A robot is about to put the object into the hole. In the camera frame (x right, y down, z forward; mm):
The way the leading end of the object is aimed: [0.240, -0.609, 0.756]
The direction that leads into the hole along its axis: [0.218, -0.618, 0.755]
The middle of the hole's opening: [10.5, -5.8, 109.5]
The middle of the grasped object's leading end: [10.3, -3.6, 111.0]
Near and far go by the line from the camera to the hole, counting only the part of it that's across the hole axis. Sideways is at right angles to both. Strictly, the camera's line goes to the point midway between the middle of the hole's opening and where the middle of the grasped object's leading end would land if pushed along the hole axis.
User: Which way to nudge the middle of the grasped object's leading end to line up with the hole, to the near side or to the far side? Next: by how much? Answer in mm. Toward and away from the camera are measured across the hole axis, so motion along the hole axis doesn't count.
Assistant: 3 mm to the near side

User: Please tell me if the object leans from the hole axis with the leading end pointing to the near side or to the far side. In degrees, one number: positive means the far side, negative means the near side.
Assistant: 0.2

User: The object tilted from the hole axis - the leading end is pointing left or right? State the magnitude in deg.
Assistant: 1.3 degrees right
